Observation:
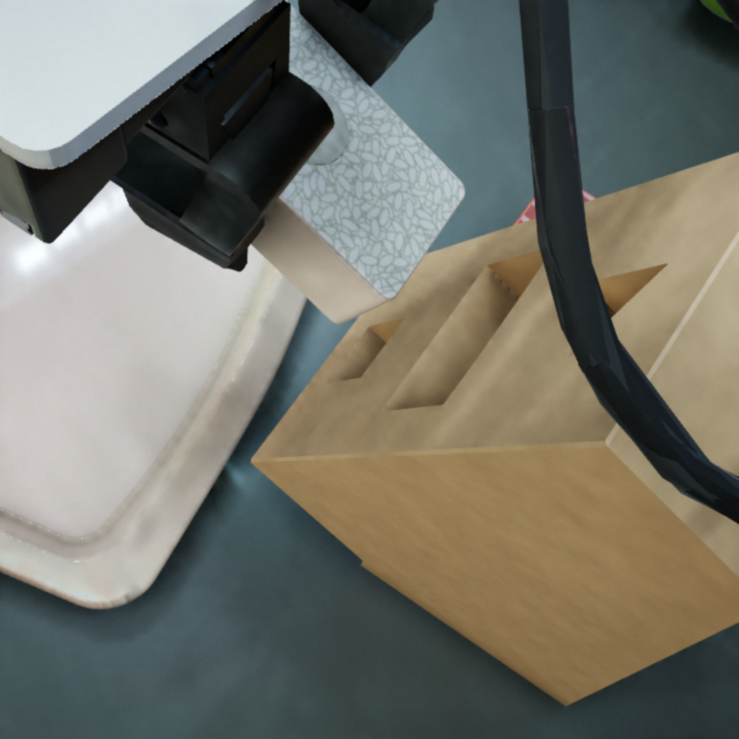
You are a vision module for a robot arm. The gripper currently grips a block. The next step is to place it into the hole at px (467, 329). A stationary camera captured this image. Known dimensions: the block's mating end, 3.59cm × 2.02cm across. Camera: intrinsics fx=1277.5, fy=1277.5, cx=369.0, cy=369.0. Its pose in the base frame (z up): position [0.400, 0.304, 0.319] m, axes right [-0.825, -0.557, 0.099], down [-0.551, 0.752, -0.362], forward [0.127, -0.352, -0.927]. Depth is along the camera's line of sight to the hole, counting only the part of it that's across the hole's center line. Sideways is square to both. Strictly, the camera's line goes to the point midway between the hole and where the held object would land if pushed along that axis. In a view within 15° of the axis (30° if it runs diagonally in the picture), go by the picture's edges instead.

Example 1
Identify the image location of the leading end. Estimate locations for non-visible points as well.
(405, 259)
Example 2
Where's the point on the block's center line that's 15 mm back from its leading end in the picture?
(356, 210)
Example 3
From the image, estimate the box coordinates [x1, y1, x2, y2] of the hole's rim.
[380, 245, 556, 411]
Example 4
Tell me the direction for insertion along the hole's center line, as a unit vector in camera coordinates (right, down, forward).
[0.70, 0.65, 0.30]
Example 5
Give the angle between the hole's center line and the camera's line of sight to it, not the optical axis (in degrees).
71
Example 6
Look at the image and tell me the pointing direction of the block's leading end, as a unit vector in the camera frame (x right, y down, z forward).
[0.70, 0.66, 0.28]
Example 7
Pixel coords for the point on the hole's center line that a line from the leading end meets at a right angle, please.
(416, 279)
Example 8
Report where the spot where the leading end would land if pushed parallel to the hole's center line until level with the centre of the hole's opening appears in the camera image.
(453, 307)
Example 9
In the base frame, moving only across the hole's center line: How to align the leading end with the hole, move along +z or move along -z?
+z
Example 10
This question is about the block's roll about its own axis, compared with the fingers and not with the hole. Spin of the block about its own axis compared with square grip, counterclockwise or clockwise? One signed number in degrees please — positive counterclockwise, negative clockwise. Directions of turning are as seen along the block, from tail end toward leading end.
9
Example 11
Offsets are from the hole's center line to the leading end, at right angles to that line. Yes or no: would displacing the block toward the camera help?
Yes
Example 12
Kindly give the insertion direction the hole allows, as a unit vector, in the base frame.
[-0.90, 0.00, -0.44]
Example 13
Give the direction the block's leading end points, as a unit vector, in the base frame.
[-0.90, 0.01, -0.43]
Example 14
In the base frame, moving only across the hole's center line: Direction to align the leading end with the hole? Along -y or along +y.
+y
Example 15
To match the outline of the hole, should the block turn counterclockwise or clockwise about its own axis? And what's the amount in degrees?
10 degrees clockwise
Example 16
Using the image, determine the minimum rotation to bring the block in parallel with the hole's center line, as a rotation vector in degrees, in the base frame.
[0, -1, 0]
